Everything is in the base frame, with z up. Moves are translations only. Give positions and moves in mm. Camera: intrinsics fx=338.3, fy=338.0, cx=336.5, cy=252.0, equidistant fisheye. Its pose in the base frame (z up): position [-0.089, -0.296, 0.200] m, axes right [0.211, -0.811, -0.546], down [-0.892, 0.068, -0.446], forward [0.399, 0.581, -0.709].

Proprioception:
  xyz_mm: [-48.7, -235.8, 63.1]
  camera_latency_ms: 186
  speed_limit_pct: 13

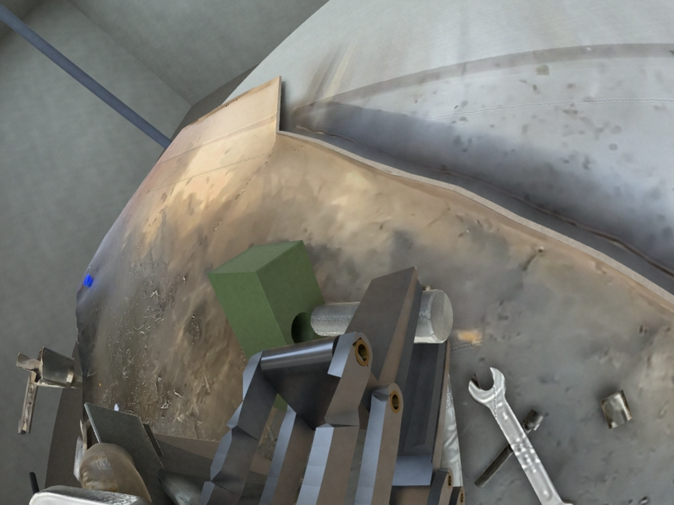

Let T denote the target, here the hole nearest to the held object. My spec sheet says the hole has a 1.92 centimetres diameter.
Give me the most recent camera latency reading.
186 ms
